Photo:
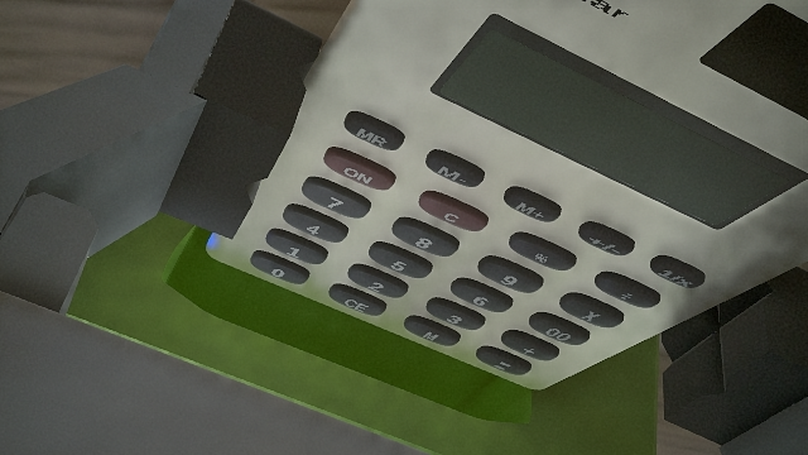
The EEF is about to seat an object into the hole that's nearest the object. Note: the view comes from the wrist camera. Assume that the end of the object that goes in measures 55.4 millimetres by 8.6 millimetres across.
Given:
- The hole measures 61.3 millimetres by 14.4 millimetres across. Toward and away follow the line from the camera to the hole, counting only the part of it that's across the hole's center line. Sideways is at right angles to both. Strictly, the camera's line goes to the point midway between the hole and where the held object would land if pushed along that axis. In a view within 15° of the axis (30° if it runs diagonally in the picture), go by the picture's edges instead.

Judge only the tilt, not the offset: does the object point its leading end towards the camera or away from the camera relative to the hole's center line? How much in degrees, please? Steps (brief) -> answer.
If it were straight, the object would be seen about 35° from end-on
It's seen about 30° from end-on
Its tail end leans 35 - 30 = 5° towards the camera, so its leading end points away from the camera
So: 5° away

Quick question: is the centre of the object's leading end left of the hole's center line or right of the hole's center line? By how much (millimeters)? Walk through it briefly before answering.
Leading end at [377, 309], hole at [361, 328]
Gap along the axis ≈ 6.6 mm
Pushed straight in, it lands at [360, 327]
Its miss has a component of 1.4 px left
Scale that way ≈ 6.56 px/mm
Offset = 1.4 / 6.56 = 0.2 mm
So: 0.2 mm left

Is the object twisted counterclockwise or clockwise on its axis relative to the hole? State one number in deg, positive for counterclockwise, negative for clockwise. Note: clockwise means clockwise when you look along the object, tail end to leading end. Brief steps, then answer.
Across its leading end, its midline runs from [210, 237] to [530, 374]
Matched to the hole, that would run from [209, 238] to [530, 373]
So it's rolled about 0°
So: 0

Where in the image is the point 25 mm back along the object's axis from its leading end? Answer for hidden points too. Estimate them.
[455, 247]

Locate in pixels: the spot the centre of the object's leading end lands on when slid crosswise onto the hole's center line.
[378, 310]

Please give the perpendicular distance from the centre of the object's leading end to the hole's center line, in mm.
0.2
